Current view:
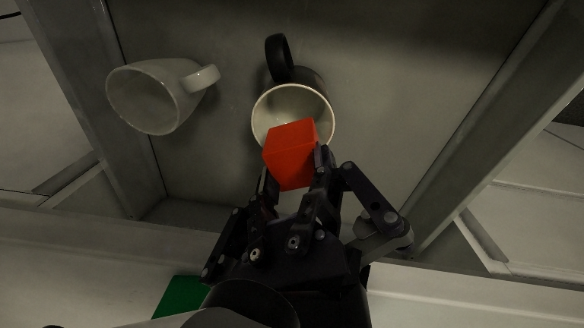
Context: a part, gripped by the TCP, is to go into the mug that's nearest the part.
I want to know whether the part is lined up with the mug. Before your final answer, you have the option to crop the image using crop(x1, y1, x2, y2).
crop(180, 40, 370, 230)
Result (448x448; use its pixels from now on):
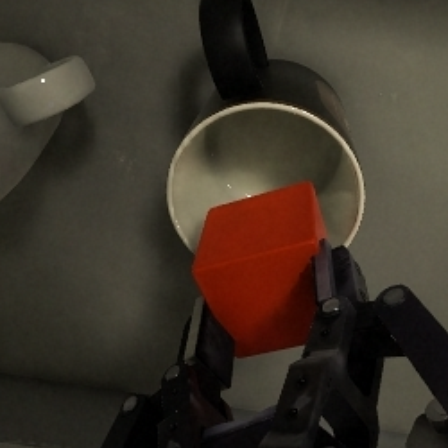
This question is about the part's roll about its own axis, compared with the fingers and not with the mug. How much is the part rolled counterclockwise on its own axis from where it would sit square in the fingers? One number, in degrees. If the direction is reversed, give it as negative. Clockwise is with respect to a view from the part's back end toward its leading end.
-14
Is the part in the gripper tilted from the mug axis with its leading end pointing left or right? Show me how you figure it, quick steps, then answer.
Leading end at (274, 239)
30 mm back along its center line: (273, 277)
If it were straight, that would be at (271, 275)
The difference has a component of 2.3 px right
At about 2.36 px/mm, that's 2.3 / 2.36 = 1.0 mm
Its back end leans asin(1.0 / 30) = 2° that way, so its leading end points left
Answer: Left
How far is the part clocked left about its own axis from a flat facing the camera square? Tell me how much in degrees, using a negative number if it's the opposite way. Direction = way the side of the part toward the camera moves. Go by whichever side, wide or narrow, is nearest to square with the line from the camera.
19
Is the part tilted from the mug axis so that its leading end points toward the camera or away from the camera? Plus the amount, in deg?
1 degree toward
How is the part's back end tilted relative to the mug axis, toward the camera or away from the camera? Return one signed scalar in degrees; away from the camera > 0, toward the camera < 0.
1
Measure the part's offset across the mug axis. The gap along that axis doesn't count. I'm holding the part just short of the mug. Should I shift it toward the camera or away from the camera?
I should shift it toward the camera.
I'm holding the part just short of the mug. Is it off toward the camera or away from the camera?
It's off away from the camera.
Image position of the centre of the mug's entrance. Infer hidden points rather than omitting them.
(264, 204)
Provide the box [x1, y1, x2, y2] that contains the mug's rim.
[171, 109, 359, 280]
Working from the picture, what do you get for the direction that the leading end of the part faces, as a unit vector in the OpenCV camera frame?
[0.04, -0.62, 0.79]
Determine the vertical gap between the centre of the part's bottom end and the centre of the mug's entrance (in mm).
1.7
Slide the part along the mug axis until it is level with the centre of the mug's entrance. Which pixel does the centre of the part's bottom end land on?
(275, 237)
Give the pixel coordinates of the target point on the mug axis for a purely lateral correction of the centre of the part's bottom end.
(264, 206)
